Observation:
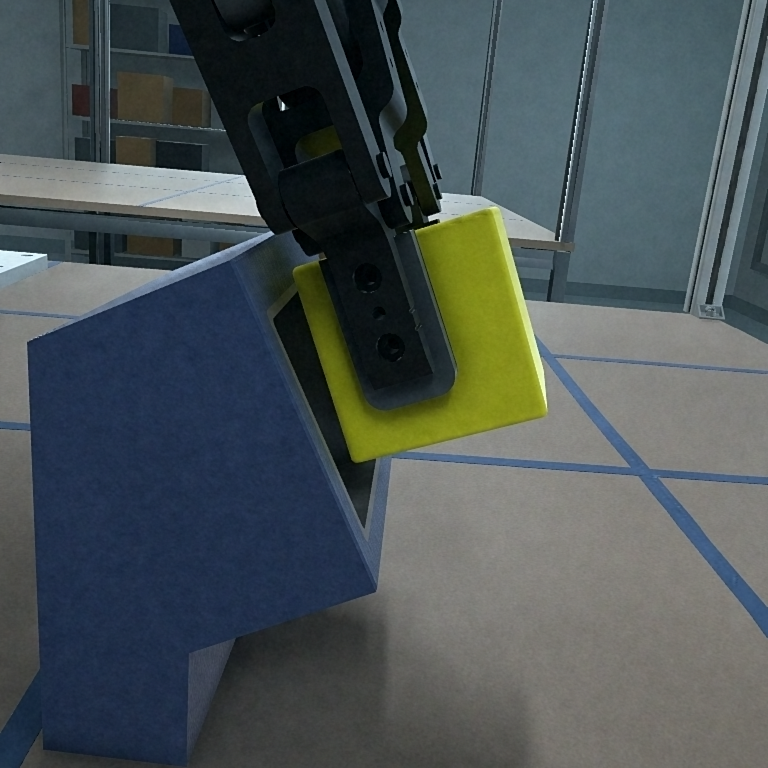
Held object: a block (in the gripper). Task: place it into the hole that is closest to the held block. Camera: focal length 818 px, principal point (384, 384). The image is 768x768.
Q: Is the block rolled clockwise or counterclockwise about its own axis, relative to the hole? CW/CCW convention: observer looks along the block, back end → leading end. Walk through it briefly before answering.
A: Across its leading end, its midline runs from (315, 261) to (370, 437)
Matched to the hole, that would run from (313, 262) to (371, 434)
So it's rolled about 6° clockwise
Answer: clockwise
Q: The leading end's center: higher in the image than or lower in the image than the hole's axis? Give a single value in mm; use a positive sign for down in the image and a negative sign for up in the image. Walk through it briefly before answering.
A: Leading end at (343, 351), hole at (332, 395)
Gap along the axis ≈ 6.1 mm
Pushed straight in, it lands at (322, 359)
Its miss has a component of 37.2 px up in the image
Scale that way ≈ 3.72 px/mm
Offset = 37.2 / 3.72 = 10.0 mm
Answer: -10.0
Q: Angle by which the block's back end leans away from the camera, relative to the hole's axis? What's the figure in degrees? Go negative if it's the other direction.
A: -5
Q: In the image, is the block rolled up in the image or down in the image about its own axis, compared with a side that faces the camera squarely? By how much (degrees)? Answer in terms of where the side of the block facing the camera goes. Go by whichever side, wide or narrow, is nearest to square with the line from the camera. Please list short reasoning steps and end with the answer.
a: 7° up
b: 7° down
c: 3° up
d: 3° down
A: Across its leading end, its midline runs from (315, 261) to (370, 437)
Square to the camera, that would run from (318, 261) to (368, 440)
So it's rolled about 7° down in the image
Answer: b
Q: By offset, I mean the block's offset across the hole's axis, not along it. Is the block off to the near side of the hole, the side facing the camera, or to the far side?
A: far
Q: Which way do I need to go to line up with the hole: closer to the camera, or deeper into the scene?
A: Closer to the camera.
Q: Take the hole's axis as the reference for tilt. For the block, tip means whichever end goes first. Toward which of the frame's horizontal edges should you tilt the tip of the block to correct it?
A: Toward the bottom edge
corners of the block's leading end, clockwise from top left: (289, 269), (336, 255), (385, 415), (351, 465)
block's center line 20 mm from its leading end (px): (413, 331)
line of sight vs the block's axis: 75°
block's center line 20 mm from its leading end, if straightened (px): (412, 325)
